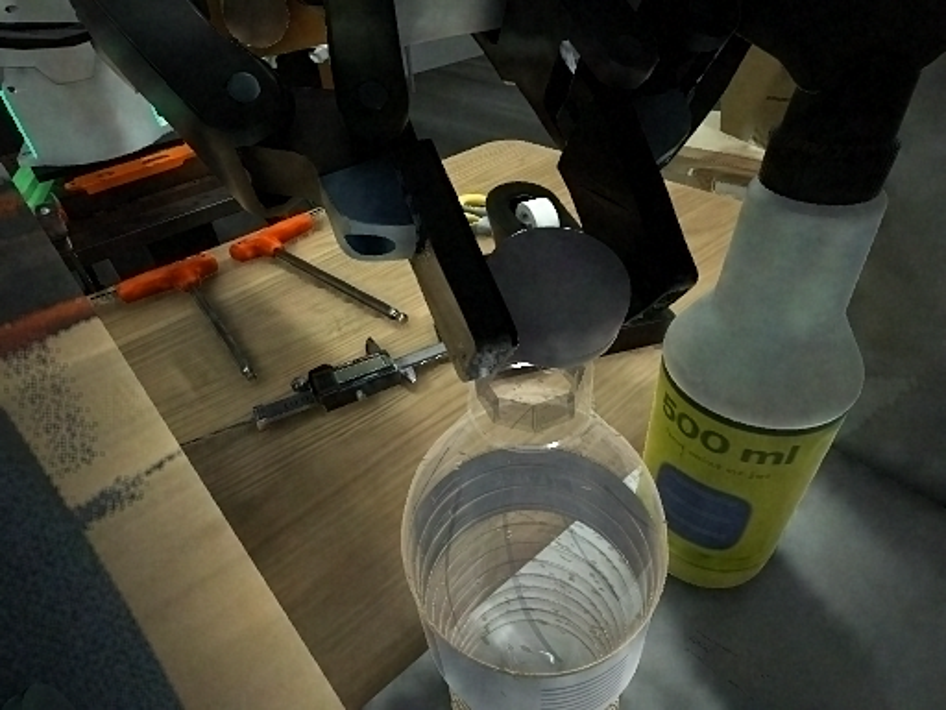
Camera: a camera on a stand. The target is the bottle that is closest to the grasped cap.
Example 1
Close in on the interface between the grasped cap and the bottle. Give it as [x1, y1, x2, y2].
[400, 160, 680, 440]
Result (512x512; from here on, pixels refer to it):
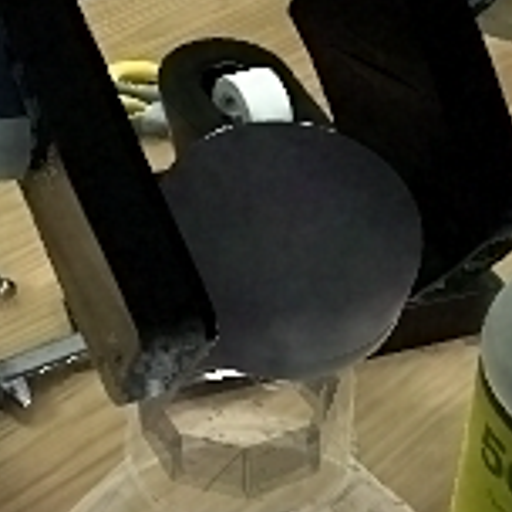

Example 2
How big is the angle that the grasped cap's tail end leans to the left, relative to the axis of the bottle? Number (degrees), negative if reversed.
-8
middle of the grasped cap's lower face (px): (274, 271)

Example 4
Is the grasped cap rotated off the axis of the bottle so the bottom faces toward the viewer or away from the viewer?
away

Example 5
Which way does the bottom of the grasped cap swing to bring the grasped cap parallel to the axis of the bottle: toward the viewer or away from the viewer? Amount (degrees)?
toward, 18°
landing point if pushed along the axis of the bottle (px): (272, 351)

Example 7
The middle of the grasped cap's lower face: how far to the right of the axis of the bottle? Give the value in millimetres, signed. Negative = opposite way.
3.7
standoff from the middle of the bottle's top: 10.5 mm

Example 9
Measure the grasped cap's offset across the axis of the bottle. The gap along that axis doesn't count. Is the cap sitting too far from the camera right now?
Yes

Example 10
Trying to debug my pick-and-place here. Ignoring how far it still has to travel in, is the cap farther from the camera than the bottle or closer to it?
Farther
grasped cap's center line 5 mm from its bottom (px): (282, 241)
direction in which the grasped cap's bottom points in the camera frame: [-0.04, 0.53, 0.85]
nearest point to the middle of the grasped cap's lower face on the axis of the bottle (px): (237, 305)
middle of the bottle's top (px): (238, 385)
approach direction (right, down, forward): [0.07, 0.77, 0.63]
